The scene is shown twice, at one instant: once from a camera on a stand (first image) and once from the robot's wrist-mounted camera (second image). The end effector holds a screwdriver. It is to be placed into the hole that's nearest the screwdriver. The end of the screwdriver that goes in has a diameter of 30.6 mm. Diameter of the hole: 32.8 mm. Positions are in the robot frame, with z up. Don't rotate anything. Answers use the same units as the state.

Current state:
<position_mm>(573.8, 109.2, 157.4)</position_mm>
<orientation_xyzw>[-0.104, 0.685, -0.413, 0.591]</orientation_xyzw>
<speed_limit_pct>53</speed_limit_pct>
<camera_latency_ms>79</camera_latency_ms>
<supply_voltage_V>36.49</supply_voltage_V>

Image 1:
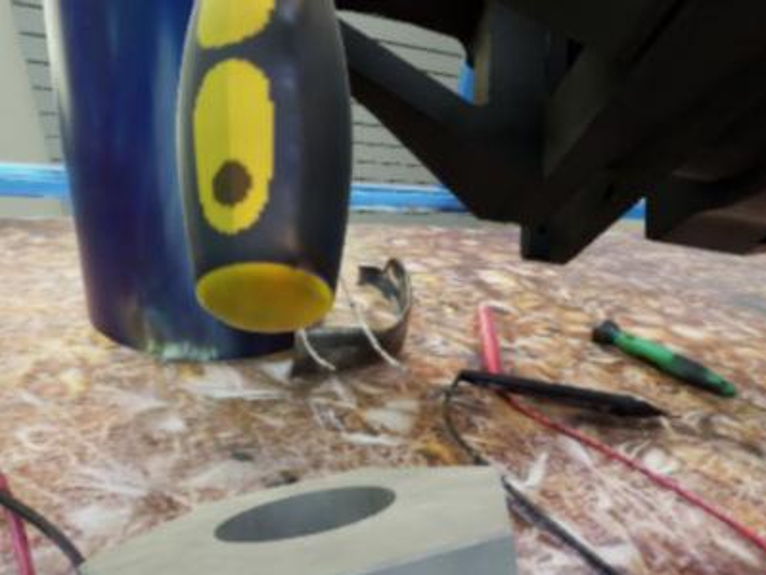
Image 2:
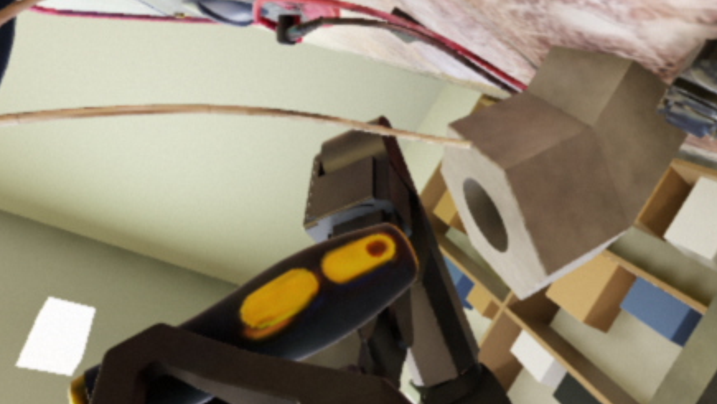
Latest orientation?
[-0.104, 0.685, -0.413, 0.591]
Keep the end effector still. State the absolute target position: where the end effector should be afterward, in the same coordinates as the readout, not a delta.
(573.8, 109.2, 157.4)
